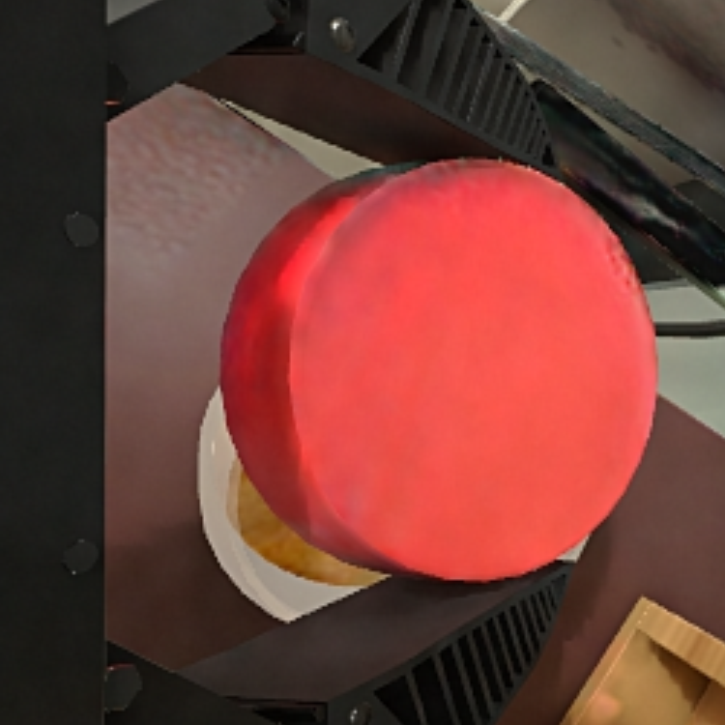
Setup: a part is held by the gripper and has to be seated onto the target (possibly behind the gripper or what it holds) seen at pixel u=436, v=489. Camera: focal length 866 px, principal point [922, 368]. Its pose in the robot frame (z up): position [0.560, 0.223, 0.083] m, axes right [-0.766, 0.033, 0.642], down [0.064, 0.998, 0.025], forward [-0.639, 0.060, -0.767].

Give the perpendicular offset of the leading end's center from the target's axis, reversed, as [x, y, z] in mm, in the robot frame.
[0.7, 23.8, 0.0]
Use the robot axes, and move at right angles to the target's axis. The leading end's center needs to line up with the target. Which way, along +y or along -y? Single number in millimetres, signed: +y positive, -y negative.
24
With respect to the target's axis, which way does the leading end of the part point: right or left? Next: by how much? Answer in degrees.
25° left
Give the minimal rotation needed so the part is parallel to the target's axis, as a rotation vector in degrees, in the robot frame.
[0, 25, 0]
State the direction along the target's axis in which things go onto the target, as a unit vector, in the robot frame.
[0.00, 0.00, -1.00]
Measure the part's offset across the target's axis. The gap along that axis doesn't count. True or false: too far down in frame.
False
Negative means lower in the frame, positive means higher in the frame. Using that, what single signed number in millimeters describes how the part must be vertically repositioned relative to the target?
-24 mm
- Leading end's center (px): [452, 369]
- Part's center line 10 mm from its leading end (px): [491, 369]
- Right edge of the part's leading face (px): [604, 366]
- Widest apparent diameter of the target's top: 380 px
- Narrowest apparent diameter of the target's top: 323 px
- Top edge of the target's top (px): [433, 323]
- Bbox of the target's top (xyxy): [227, 326, 600, 655]
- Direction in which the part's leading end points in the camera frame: [-0.91, 0.01, 0.42]
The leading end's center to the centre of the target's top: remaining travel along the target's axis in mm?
Hard to tell from nearly end-on: probably 6 to 27 mm. A look from the side would help.
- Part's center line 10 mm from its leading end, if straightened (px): [465, 371]
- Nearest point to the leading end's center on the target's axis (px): [456, 501]
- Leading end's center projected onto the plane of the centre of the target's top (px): [432, 367]
